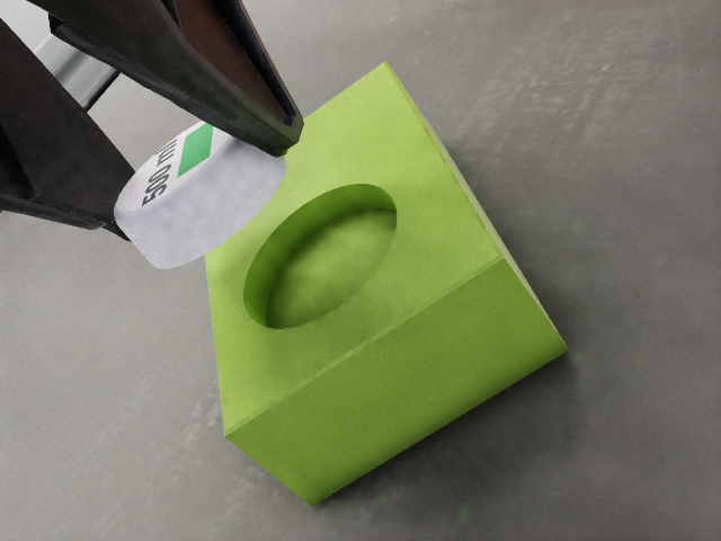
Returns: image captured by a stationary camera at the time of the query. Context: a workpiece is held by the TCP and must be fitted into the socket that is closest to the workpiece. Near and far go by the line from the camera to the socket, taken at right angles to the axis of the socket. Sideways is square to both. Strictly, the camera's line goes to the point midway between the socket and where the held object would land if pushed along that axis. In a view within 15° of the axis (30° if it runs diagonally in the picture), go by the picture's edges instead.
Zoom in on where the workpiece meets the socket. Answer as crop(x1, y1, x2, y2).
crop(180, 80, 590, 490)
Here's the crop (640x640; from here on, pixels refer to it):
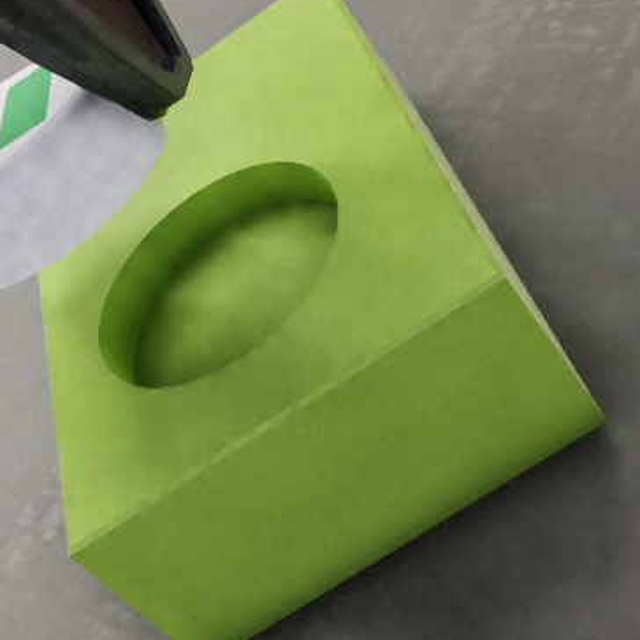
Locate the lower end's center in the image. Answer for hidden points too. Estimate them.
[58, 200]
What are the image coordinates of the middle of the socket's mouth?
[214, 269]
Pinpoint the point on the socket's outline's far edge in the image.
[162, 218]
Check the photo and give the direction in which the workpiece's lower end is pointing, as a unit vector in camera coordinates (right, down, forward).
[0.54, 0.70, 0.47]
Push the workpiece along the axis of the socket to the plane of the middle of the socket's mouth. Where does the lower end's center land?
[133, 278]
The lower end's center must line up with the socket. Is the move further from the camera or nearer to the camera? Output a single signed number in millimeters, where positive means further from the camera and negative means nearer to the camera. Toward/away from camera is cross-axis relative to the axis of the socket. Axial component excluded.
-11.6
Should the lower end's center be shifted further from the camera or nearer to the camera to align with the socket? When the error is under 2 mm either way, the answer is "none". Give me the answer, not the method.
nearer
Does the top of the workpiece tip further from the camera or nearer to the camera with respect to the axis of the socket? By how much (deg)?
8 degrees further
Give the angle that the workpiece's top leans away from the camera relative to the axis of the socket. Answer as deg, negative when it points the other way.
8
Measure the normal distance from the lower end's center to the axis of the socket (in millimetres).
14.2
